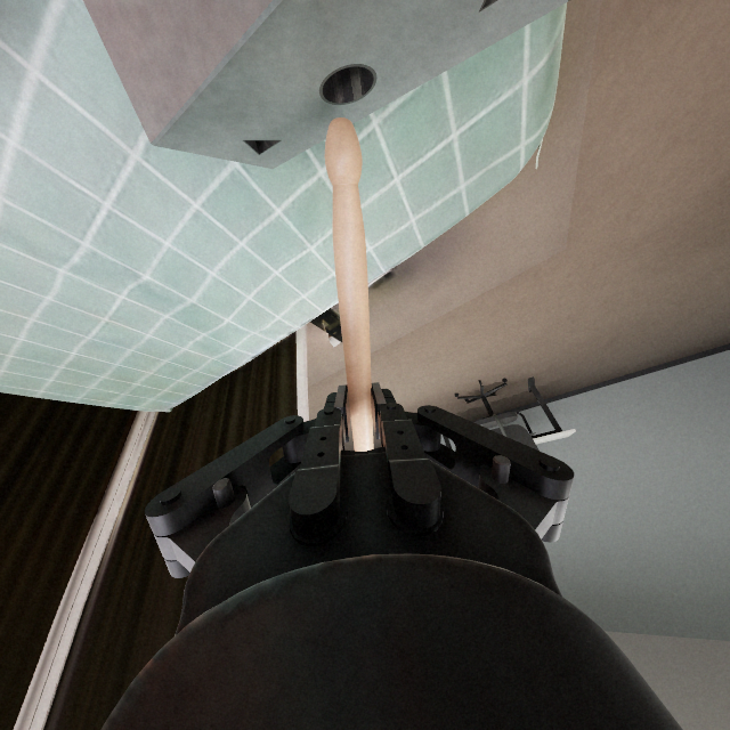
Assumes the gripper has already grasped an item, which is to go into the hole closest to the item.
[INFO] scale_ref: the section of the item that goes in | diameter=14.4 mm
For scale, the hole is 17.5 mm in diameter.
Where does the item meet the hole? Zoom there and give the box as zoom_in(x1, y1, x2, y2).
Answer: zoom_in(230, 0, 540, 310)
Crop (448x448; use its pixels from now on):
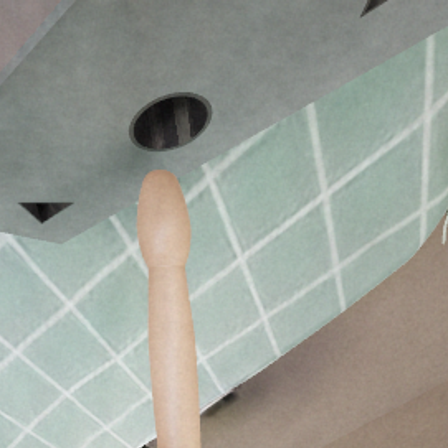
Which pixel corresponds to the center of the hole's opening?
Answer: (170, 125)
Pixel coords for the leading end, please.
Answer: (159, 173)
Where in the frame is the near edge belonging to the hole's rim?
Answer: (167, 98)
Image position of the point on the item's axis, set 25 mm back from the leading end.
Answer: (168, 296)
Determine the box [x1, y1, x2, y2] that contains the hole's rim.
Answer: [133, 96, 207, 149]
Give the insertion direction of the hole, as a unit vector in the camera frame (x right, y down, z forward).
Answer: [-0.19, -0.87, -0.46]
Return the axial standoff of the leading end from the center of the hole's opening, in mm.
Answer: 6.4
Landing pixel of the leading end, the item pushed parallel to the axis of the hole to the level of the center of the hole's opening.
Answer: (153, 136)
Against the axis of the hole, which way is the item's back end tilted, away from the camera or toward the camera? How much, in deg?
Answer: 6 deg away
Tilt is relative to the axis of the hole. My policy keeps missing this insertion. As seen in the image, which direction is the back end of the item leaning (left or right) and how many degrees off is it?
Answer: Left, 8 degrees
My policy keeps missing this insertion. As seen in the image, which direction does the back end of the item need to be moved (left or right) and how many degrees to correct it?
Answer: Right, 8 degrees
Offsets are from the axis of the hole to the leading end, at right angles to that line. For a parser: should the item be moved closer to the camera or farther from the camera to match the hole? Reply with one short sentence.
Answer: It should be moved closer to the camera.
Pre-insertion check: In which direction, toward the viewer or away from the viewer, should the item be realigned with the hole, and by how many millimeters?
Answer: Toward the viewer, 2.2 mm
